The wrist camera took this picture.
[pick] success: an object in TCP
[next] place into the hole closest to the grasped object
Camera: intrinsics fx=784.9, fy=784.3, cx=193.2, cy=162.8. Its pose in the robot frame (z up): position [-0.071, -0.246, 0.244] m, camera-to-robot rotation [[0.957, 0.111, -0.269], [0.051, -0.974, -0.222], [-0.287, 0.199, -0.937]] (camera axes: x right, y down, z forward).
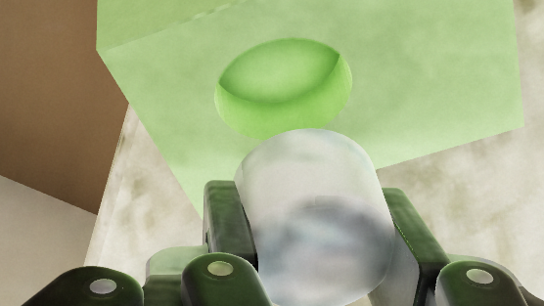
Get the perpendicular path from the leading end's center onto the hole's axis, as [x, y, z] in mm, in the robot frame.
[-0.2, 1.6, 1.3]
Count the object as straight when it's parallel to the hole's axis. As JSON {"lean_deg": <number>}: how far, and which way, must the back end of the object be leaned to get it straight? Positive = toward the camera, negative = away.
{"lean_deg": -12}
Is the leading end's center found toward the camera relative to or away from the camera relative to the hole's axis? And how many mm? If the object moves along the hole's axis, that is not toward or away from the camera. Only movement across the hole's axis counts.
away, 2.1 mm
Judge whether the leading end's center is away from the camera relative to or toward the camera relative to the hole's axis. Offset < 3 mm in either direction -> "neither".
neither
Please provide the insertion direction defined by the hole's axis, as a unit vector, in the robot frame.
[-0.33, 0.56, -0.76]
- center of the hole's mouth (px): (283, 92)
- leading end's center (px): (303, 188)
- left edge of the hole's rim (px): (215, 107)
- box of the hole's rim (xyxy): [214, 37, 351, 140]
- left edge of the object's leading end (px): (233, 202)
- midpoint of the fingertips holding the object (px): (300, 222)
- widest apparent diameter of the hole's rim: 139 px
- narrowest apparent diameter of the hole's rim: 100 px
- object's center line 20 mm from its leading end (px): (317, 252)
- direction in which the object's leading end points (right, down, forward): [-0.02, -0.59, 0.81]
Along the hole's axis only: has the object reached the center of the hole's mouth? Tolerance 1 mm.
no
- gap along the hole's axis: 28.1 mm
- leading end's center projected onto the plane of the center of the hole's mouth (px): (284, 98)
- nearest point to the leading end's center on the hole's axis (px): (302, 182)
